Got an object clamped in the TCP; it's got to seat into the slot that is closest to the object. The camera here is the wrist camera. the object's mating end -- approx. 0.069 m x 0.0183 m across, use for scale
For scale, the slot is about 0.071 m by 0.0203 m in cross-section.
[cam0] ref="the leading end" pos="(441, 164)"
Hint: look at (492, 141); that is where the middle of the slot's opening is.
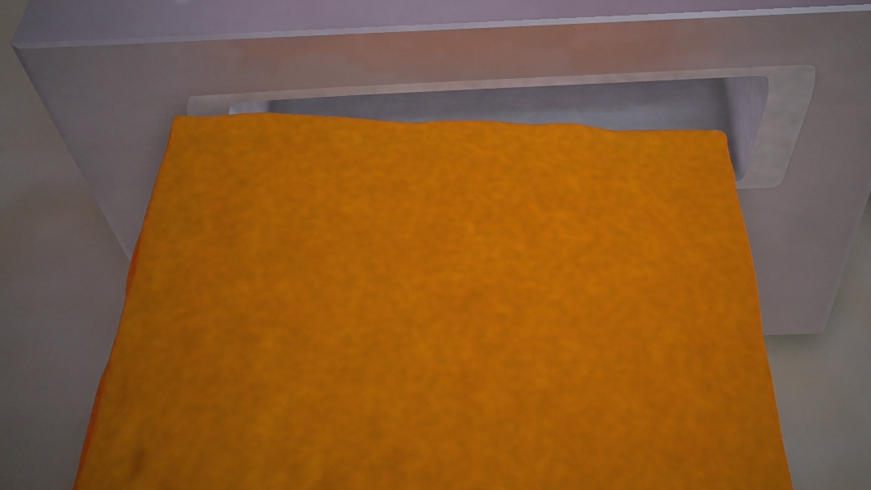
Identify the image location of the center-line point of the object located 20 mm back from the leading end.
(434, 295)

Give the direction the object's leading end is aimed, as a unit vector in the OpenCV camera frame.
[0.02, -0.77, 0.64]

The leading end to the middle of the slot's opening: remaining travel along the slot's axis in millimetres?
7.8 mm

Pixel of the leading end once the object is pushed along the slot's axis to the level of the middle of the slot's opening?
(443, 119)

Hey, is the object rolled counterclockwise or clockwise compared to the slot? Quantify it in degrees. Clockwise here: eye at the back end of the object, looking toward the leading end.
7 deg clockwise

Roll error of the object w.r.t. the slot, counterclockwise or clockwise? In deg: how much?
7 deg clockwise

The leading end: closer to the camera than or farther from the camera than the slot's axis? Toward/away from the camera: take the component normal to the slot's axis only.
Closer

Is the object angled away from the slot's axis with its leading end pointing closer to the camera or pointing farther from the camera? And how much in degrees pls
0 deg

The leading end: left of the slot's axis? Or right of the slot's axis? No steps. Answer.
Left

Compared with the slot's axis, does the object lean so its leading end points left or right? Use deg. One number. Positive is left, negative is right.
0
